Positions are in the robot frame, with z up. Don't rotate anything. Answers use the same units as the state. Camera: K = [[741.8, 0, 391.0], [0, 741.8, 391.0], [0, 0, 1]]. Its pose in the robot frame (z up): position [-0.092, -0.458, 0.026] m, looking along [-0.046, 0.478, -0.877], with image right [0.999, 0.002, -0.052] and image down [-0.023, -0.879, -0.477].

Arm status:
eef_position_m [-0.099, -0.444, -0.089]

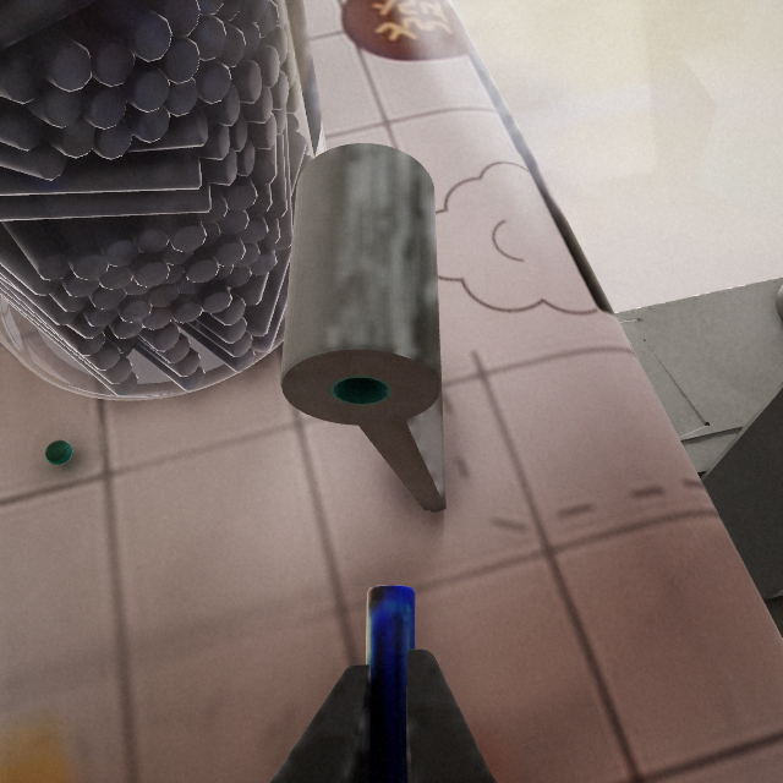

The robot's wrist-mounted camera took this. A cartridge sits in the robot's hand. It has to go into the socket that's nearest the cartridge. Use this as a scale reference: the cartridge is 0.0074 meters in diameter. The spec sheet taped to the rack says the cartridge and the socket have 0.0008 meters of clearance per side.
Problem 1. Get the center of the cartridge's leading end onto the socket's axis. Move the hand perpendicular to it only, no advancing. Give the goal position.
[-0.104, -0.444, -0.081]
